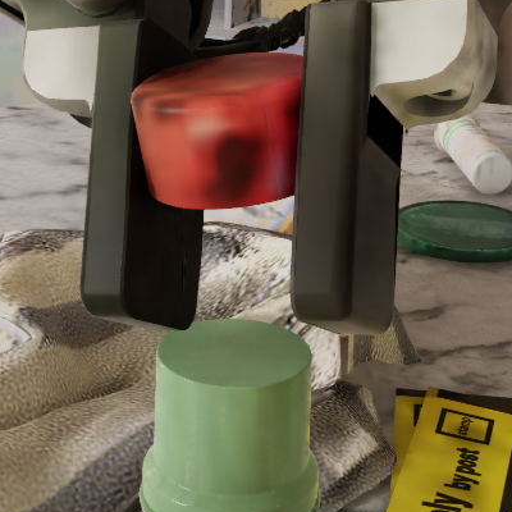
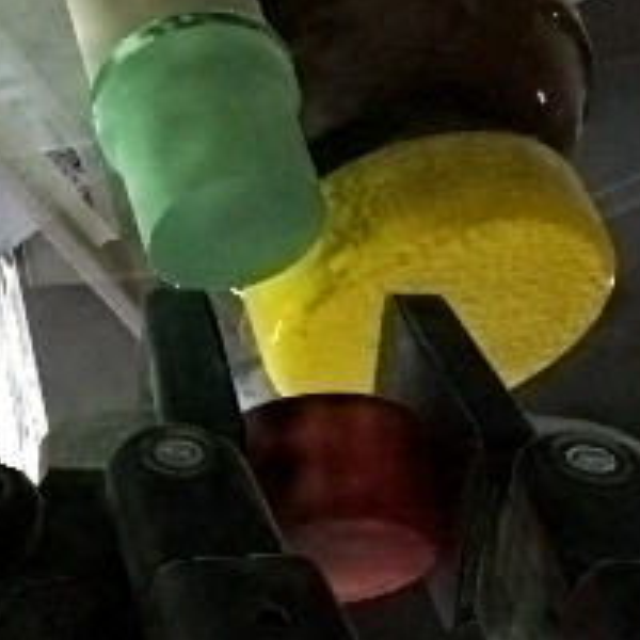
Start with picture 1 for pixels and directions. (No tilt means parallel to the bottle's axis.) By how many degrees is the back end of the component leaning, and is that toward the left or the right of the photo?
9°, toward the left.

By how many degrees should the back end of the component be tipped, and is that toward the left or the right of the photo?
9°, toward the right.

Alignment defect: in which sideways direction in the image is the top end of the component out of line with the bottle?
Left

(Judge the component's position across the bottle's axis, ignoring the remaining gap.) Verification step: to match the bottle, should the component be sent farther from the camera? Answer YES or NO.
YES

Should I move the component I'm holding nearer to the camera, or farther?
I should move it farther.
